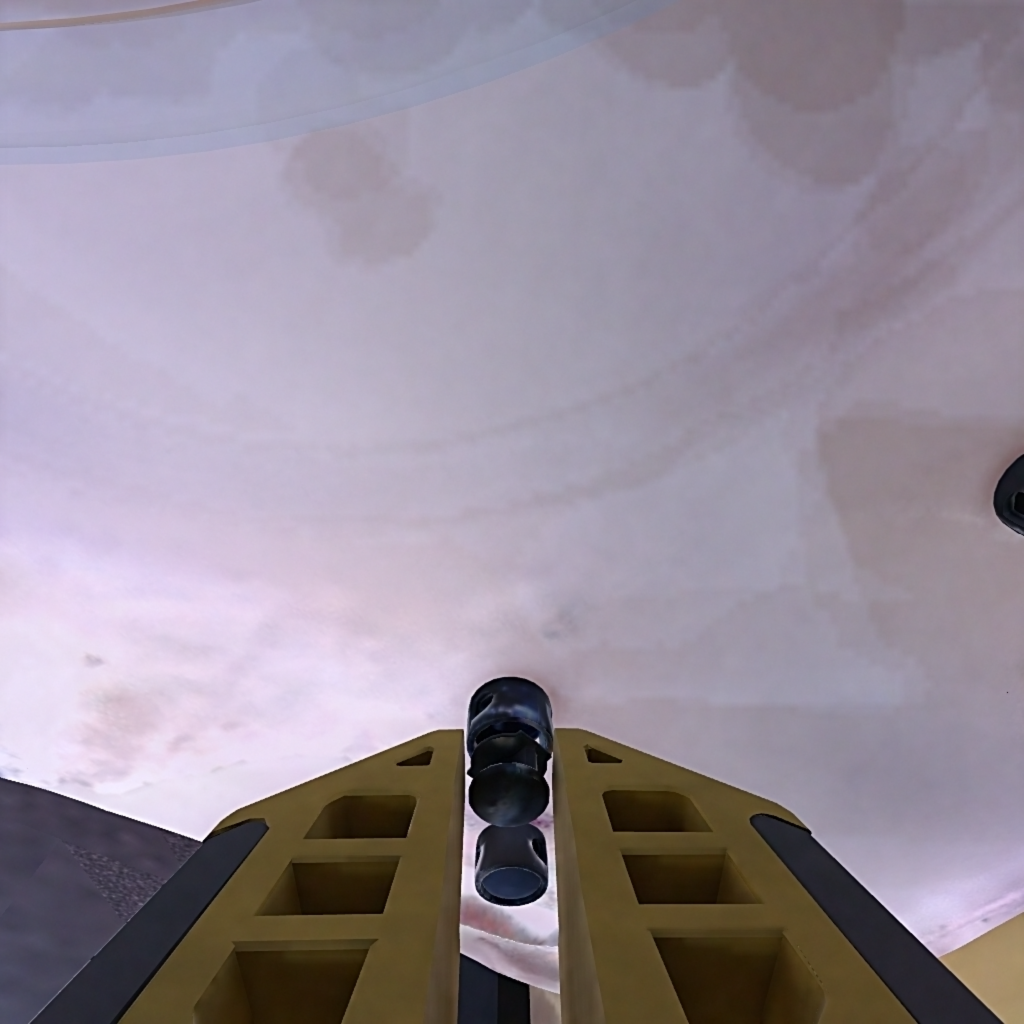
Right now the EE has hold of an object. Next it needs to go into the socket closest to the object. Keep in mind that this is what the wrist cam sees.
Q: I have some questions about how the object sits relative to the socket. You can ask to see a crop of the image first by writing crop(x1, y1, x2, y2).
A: crop(400, 670, 580, 850)
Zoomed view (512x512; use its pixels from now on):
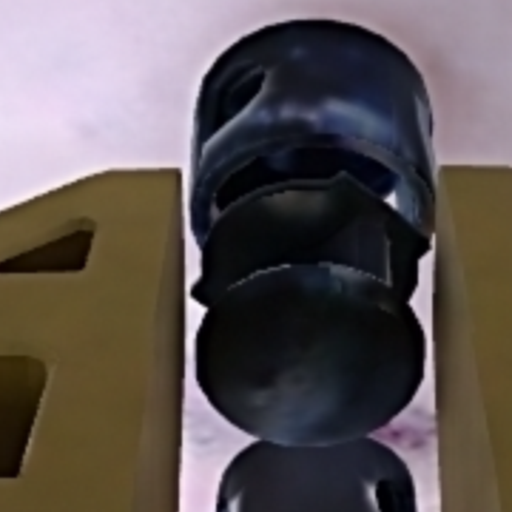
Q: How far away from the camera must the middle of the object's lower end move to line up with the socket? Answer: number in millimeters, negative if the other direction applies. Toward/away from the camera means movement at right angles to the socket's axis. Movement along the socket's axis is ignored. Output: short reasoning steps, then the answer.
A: Leading end at (309, 259), socket at (313, 223)
Gap along the axis ≈ 5.1 mm
Pushed straight in, it lands at (309, 189)
Its miss has a component of 33.7 px closer to the camera
Scale that way ≈ 11.03 px/mm
Offset = 33.7 / 11.03 = 3.1 mm
Answer: 3.1
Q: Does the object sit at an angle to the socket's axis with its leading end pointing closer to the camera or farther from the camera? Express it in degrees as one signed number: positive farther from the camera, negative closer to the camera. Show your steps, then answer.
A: If it were straight, the object would be seen about 51° from end-on
It's seen about 48° from end-on
Its rear end leans 51 - 48 = 3° closer to the camera, so its leading end points farther from the camera
Answer: 3
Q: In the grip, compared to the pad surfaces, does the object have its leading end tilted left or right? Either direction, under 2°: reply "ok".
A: ok
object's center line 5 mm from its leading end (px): (309, 329)
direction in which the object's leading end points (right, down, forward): [-0.01, -0.39, 0.92]
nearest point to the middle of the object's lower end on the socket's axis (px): (314, 293)
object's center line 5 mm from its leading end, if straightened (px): (309, 333)
